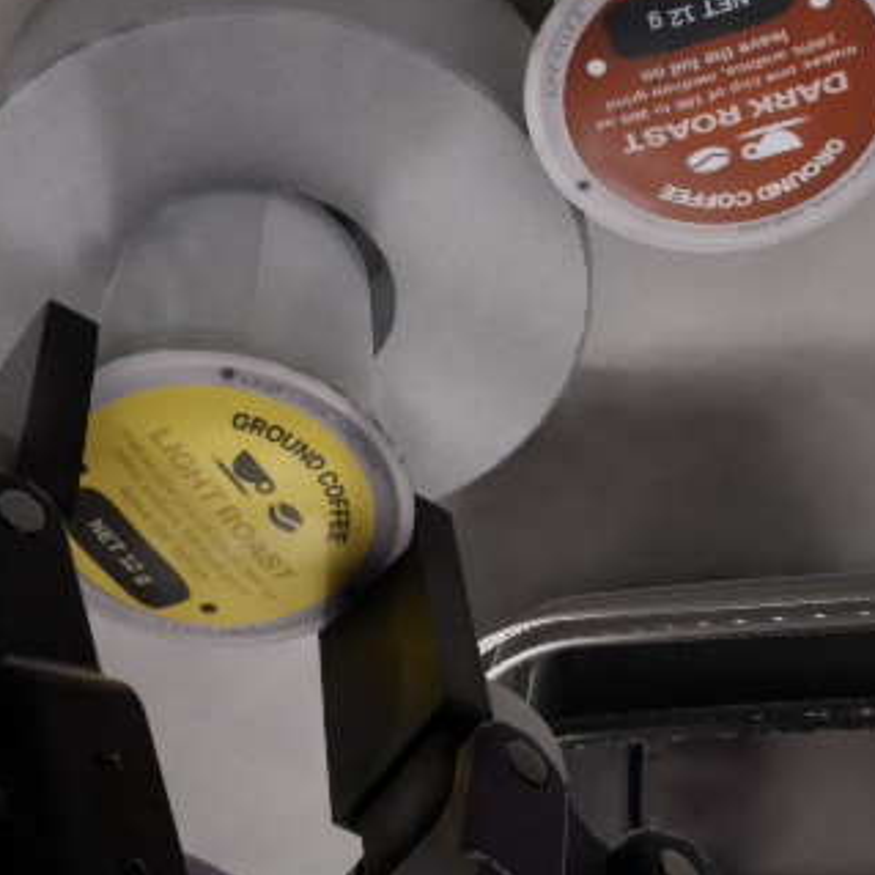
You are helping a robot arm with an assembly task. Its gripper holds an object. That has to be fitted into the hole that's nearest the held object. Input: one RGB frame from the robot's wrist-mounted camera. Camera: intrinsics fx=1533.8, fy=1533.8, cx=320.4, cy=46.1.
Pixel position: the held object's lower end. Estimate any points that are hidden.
[244, 281]
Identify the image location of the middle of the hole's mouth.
[260, 298]
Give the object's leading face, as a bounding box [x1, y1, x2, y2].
[120, 179, 368, 376]
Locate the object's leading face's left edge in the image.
[120, 263]
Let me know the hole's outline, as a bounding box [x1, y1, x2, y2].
[126, 186, 396, 401]
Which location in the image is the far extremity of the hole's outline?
[244, 399]
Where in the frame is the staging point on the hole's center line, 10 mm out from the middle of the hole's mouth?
[254, 342]
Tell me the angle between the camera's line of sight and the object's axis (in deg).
39
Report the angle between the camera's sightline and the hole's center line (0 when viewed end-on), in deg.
39
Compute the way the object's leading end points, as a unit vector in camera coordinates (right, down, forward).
[0.05, -0.50, 0.87]
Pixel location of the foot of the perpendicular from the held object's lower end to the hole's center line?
[260, 300]
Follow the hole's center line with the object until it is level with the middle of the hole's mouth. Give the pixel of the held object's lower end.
[244, 279]
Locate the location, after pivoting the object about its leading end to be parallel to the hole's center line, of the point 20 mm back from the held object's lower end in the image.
[229, 373]
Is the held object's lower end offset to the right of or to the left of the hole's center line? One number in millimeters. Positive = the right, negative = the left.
-2.8
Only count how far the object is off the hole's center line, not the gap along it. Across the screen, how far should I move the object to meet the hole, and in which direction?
2.8 mm to the right
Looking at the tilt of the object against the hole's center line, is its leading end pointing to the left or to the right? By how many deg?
0°
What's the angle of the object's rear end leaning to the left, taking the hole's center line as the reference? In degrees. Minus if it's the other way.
0
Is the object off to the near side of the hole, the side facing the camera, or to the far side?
near
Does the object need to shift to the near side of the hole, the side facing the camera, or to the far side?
far
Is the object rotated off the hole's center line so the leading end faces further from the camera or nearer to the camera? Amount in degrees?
0°
